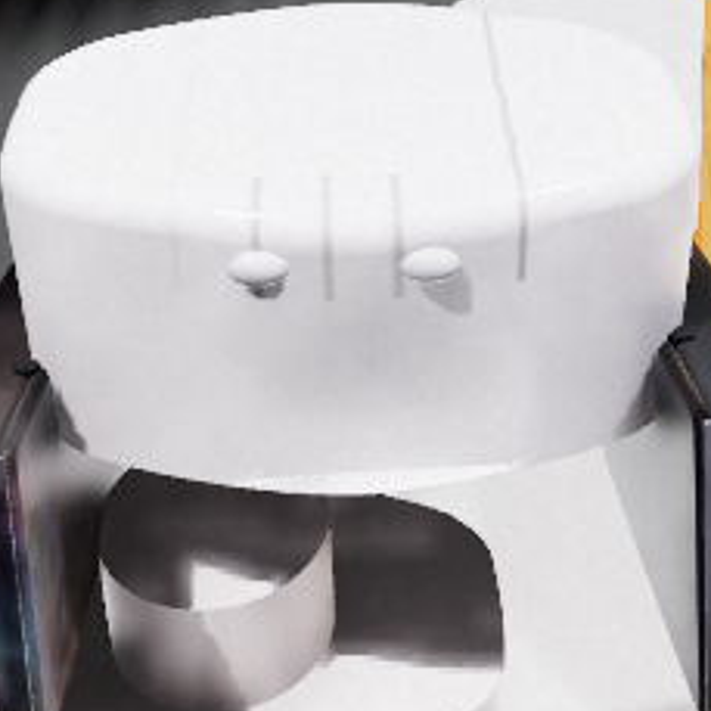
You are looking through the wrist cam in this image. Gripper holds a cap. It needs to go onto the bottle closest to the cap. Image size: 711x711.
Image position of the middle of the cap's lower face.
(359, 347)
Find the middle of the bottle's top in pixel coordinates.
(212, 516)
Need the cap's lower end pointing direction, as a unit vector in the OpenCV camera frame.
[0.00, 0.88, 0.47]
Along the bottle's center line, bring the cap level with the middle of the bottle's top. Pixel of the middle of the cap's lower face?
(363, 491)
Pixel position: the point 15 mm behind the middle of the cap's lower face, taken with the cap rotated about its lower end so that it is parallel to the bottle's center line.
(354, 179)
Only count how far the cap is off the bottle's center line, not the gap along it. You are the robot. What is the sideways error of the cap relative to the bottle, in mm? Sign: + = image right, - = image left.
+12 mm
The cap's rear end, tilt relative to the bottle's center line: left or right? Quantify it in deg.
0.4° right
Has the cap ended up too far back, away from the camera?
Yes
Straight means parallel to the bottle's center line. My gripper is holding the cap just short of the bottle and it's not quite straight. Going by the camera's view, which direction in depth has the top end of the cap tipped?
Away from the camera
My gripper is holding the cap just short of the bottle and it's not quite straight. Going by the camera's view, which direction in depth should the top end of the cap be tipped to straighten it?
Toward the camera
